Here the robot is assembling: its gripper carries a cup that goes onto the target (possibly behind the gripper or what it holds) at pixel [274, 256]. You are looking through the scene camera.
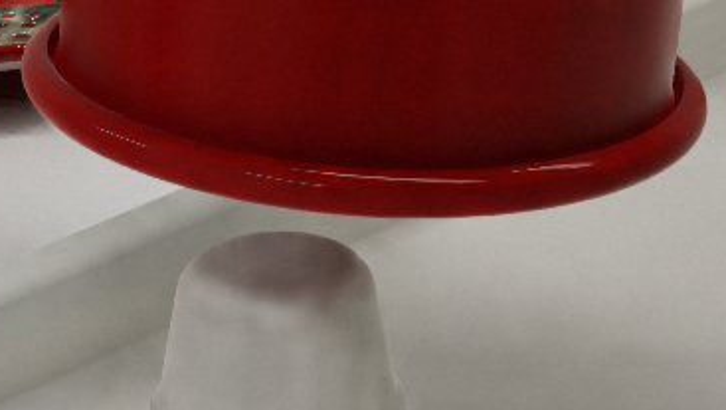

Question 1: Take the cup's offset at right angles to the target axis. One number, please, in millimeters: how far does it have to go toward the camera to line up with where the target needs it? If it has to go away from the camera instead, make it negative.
-2.3 mm

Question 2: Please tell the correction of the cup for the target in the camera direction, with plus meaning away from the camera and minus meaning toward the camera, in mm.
+2.3 mm

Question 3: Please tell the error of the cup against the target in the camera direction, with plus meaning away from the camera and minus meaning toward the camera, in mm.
-2.3 mm

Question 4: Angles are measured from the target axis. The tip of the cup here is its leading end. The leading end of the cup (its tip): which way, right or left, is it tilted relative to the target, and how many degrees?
Left, 5°

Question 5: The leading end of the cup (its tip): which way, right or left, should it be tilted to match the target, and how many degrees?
Right, 5°

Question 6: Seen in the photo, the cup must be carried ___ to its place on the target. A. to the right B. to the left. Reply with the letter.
B

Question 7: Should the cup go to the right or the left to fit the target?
It should go to the left.
